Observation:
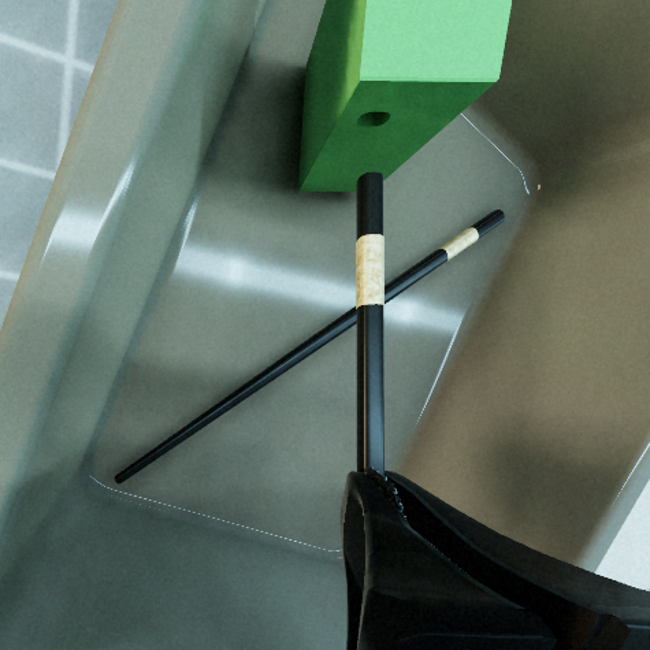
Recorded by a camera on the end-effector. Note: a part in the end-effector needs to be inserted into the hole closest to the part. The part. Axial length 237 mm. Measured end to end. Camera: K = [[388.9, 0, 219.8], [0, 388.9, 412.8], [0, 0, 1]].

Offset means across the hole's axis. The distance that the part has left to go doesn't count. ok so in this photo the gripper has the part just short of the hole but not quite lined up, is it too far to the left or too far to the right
too far to the right
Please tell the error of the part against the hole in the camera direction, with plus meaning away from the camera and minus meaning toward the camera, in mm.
+4.8 mm
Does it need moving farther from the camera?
No.
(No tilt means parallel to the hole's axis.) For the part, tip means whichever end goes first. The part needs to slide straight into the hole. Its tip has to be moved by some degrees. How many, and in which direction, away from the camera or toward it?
13 degrees, toward the camera.
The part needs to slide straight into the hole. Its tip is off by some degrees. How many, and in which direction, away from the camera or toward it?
13 degrees, away from the camera.
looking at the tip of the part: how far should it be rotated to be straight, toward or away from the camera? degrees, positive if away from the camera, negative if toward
-13°
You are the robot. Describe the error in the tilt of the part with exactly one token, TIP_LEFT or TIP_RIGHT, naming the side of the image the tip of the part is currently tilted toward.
TIP_LEFT
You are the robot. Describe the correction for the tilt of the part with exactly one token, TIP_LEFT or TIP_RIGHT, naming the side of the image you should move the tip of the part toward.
TIP_RIGHT
